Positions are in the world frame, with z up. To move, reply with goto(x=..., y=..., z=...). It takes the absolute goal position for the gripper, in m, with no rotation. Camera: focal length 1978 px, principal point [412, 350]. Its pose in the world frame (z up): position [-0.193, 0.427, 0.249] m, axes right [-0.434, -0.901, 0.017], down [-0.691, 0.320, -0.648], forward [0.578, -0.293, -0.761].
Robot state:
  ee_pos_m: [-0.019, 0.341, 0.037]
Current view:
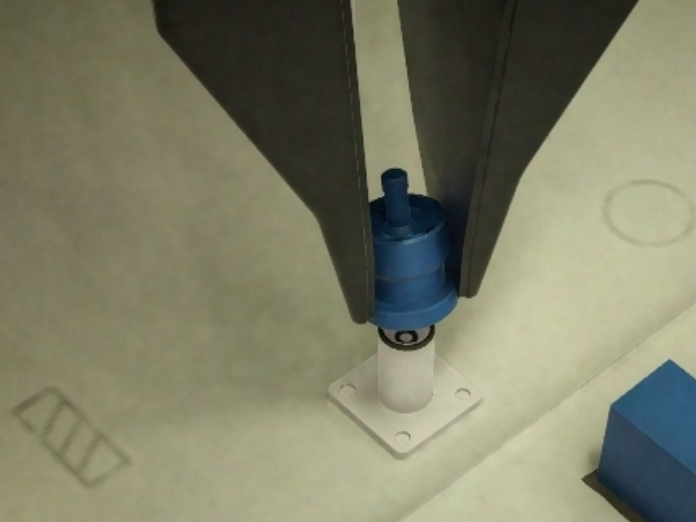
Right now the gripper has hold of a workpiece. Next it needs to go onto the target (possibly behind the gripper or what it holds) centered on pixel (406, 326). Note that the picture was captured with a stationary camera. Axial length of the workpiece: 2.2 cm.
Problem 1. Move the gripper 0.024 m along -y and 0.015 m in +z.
goto(x=-0.019, y=0.317, z=0.052)
